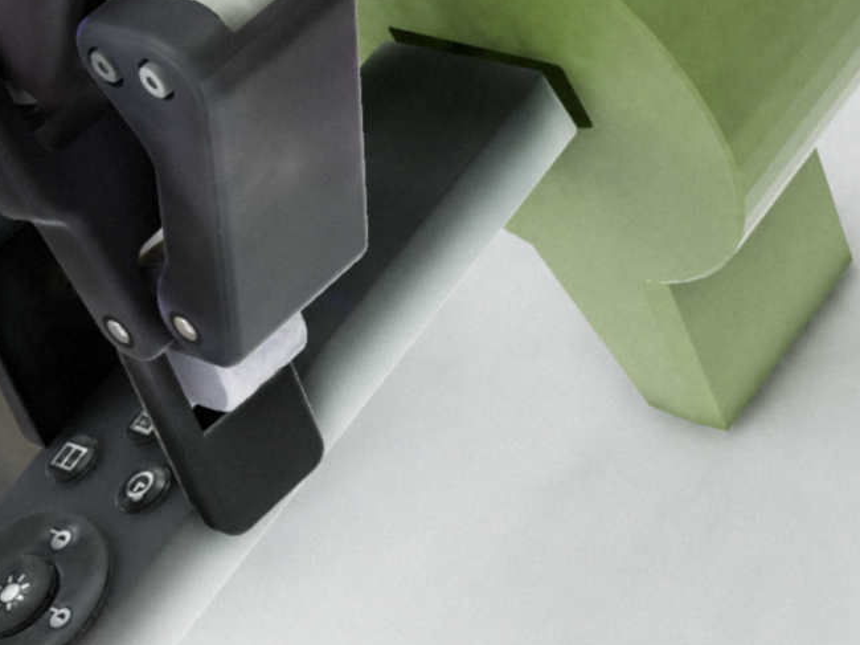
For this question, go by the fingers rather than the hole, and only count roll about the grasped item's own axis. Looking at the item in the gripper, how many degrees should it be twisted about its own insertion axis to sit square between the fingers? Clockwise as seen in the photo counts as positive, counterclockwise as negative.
5°
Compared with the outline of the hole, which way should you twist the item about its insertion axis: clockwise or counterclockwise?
Twist it clockwise.
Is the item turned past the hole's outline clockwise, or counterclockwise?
counterclockwise
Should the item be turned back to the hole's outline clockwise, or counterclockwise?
clockwise
